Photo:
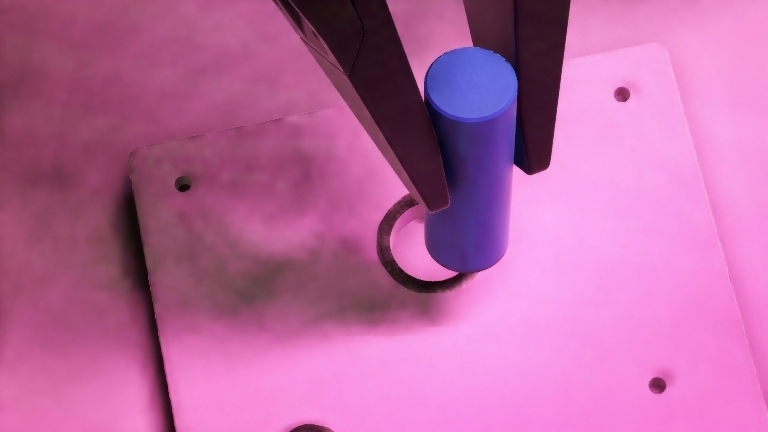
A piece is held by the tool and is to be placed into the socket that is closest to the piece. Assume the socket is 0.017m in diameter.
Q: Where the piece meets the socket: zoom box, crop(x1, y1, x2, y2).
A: crop(300, 30, 700, 430)
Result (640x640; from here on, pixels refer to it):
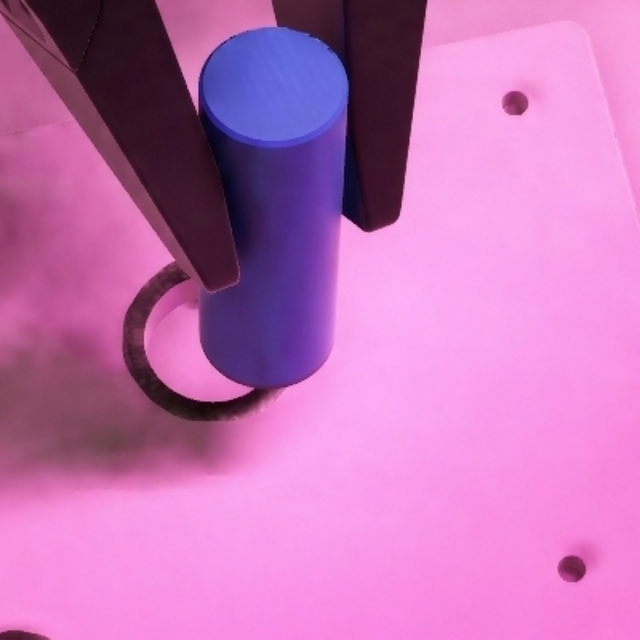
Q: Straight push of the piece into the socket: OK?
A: Not yet. Tilt the piece's top 11° nearer to the camera, pivoting on its leading end. Shift the piece 7 mm to the left and 8 mm further from the camera. Then guide it straight in.
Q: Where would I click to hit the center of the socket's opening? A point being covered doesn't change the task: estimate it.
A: (213, 336)
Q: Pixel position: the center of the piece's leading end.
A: (267, 333)
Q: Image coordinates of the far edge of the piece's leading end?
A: (263, 276)
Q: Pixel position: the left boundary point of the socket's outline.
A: (143, 340)
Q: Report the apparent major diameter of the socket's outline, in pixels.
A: 139 px
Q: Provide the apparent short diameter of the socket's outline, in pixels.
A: 129 px
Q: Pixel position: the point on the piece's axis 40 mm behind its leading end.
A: (271, 135)
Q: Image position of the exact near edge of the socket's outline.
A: (215, 402)
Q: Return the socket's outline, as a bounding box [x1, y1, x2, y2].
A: [144, 272, 282, 401]
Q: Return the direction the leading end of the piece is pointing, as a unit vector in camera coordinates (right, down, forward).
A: [0.02, 0.55, 0.84]
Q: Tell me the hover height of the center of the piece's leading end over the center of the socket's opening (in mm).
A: 20 mm
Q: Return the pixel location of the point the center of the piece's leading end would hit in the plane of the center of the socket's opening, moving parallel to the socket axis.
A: (268, 394)
